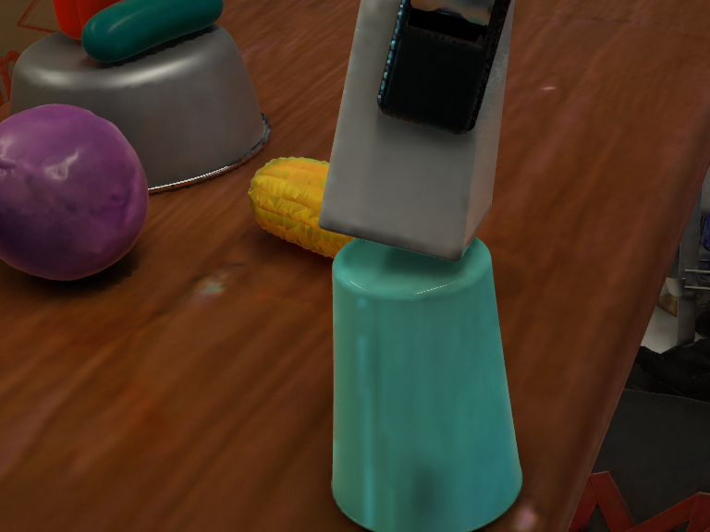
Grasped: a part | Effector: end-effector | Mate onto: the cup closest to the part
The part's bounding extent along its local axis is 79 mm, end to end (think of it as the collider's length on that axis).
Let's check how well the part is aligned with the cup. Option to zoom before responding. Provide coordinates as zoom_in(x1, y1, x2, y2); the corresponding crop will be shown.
zoom_in(280, 100, 550, 370)
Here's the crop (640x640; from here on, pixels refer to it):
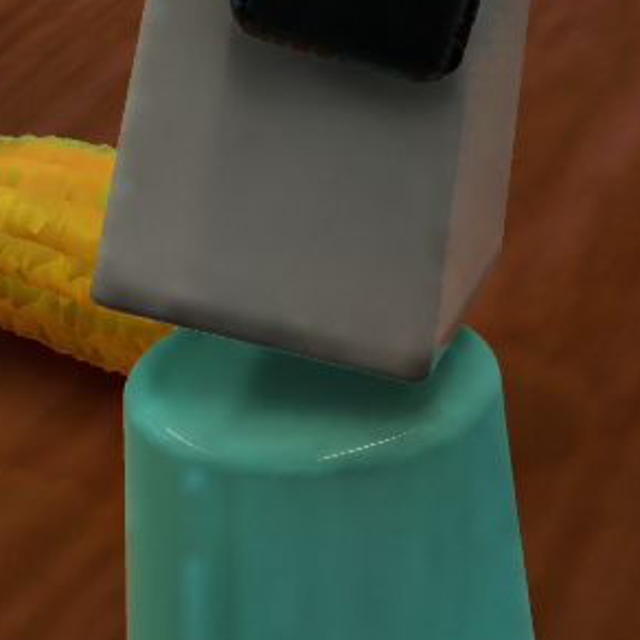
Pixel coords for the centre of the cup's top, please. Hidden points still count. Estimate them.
(309, 366)
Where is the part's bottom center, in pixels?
(299, 285)
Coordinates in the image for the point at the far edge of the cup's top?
(304, 288)
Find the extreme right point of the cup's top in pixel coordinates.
(496, 353)
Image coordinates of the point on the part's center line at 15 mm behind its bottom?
(320, 149)
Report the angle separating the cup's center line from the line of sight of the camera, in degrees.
64
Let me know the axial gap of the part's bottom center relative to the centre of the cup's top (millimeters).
6.5
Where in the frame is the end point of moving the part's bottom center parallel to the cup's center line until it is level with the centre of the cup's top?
(303, 342)
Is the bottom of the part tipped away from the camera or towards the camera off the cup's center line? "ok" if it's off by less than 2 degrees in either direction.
ok
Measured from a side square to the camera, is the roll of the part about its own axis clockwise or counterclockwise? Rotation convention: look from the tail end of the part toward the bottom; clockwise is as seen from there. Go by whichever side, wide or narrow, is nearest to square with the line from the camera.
clockwise
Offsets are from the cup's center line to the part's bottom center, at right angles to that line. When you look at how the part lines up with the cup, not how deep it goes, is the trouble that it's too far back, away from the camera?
Yes
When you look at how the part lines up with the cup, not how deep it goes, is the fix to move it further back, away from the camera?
No
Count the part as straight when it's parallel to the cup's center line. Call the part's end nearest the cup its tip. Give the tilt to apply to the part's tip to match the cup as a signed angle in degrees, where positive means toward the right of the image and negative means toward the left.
+12°
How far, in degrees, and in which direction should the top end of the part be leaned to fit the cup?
12° to the left
